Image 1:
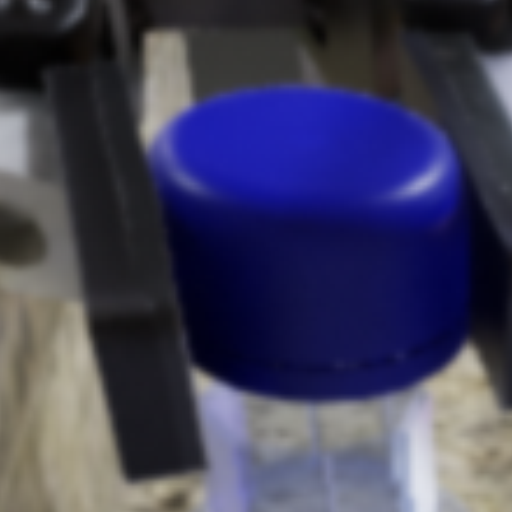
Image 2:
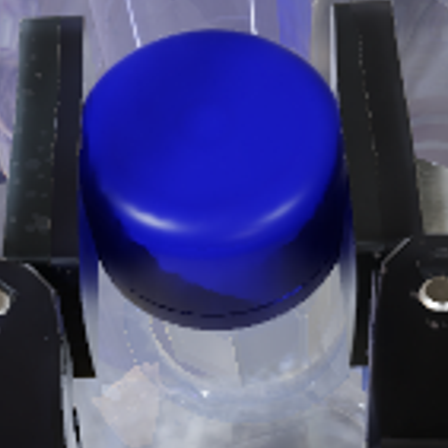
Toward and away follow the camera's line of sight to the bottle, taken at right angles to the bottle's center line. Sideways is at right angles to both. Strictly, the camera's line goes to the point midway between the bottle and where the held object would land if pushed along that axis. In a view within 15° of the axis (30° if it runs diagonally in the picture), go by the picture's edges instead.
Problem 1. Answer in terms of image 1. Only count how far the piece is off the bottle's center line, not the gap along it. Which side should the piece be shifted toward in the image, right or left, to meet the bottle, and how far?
Left, 1.7 mm
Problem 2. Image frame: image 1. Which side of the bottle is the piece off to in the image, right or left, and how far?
Right, 1.7 mm
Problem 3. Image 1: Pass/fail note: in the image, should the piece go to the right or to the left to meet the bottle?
To the left
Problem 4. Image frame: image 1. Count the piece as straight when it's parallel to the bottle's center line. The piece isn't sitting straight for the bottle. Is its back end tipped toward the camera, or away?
Toward
